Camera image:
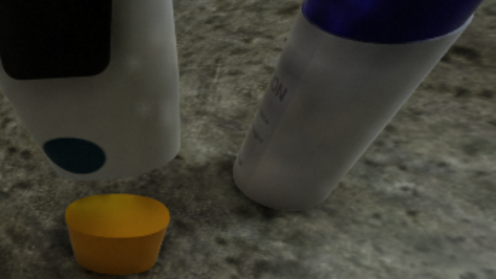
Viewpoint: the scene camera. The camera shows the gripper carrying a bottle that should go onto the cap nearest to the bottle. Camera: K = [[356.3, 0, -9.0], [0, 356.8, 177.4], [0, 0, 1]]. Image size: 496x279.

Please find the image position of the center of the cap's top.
(115,214)
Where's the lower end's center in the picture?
(111,153)
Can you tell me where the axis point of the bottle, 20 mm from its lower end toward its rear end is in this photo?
(95,108)
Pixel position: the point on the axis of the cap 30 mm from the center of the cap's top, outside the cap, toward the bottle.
(116,164)
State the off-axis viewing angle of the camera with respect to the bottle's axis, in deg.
41
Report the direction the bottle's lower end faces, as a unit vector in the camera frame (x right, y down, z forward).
[0.45, 0.57, 0.69]
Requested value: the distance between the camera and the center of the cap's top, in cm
14.8 cm
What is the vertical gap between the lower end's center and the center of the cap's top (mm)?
35.9
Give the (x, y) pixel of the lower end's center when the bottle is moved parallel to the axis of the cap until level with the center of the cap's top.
(110,215)
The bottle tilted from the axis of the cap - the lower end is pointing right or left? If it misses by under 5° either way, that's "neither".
Right
